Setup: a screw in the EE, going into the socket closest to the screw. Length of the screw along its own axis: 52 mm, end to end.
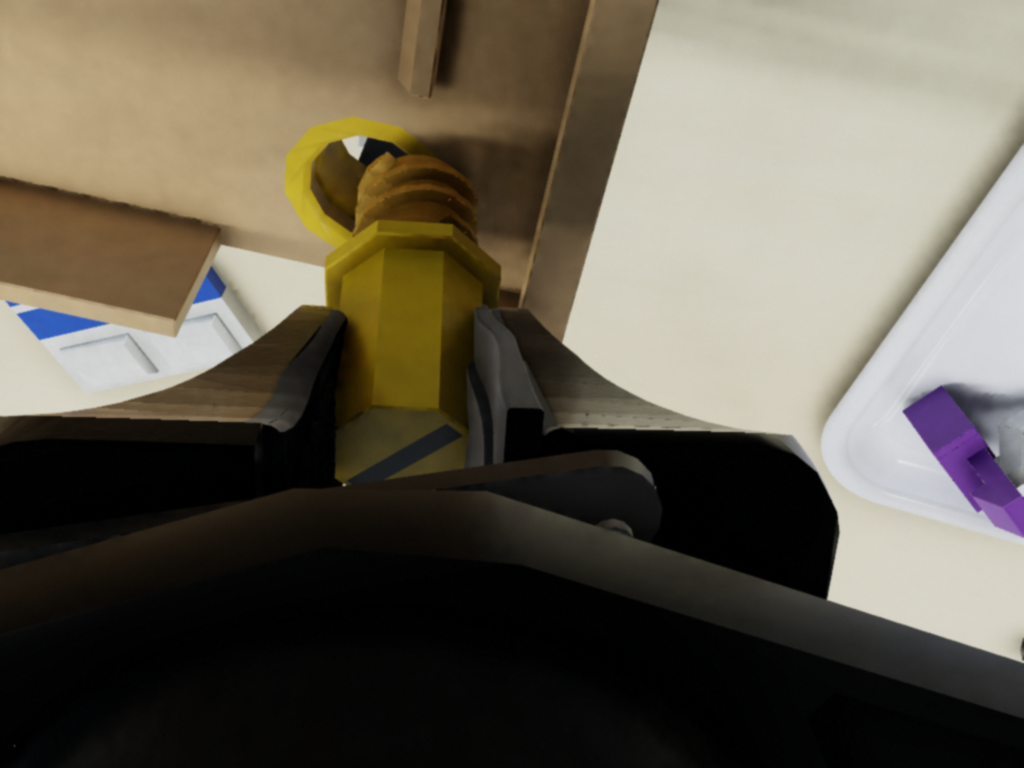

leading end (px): (418, 190)
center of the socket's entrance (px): (369, 192)
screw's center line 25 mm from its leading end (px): (412, 304)
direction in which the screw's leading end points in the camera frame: [-0.02, -0.74, 0.67]
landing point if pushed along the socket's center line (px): (422, 176)
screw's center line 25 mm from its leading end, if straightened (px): (383, 298)
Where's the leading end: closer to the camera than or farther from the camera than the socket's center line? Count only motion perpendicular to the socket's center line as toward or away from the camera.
closer
